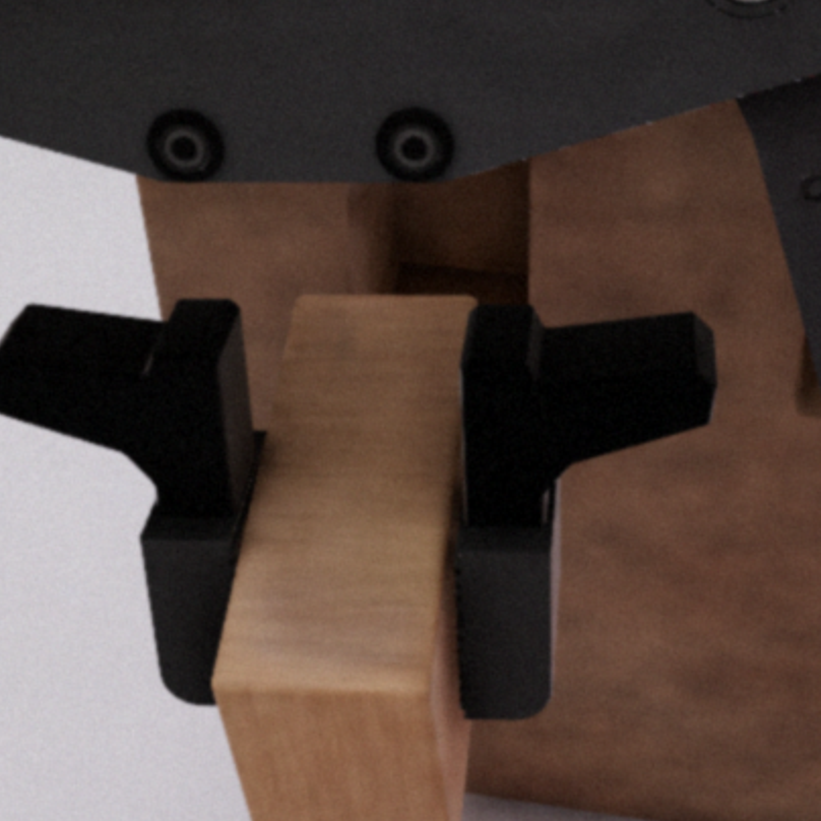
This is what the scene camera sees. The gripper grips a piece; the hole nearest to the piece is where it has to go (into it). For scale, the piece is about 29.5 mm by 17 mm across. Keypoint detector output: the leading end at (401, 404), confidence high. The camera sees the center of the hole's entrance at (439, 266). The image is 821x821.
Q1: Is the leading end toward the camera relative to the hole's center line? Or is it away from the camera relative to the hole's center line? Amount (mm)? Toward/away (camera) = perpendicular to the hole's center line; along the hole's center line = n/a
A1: Toward, 5 mm
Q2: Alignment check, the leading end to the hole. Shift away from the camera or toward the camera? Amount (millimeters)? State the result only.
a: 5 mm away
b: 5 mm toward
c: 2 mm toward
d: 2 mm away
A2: a
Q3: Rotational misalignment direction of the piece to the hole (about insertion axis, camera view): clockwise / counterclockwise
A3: counterclockwise
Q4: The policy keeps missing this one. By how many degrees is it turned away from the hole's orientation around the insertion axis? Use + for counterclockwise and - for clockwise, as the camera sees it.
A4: 2.9°
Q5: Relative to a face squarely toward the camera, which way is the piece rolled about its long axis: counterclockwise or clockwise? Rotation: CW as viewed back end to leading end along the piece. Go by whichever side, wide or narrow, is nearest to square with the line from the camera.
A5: Counterclockwise
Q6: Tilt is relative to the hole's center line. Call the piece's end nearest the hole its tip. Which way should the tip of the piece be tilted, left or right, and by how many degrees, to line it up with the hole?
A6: Right, 5.9 degrees
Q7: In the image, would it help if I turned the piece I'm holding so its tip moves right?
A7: Yes
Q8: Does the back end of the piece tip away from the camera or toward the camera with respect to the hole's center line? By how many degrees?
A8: Away, 0.6°
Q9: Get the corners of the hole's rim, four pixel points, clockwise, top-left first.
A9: (341, 135), (530, 153), (528, 385), (359, 365)
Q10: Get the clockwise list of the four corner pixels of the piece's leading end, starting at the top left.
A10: (295, 291), (478, 291), (497, 505), (334, 502)
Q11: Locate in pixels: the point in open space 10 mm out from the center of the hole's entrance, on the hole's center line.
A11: (421, 325)
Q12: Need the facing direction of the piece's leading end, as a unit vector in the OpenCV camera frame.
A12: [0.10, -0.74, 0.66]
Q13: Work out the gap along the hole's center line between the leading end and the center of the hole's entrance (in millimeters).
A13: 27 mm
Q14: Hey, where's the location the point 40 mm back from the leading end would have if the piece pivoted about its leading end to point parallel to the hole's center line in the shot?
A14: (301, 731)
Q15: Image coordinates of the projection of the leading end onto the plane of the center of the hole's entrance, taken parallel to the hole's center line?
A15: (454, 232)
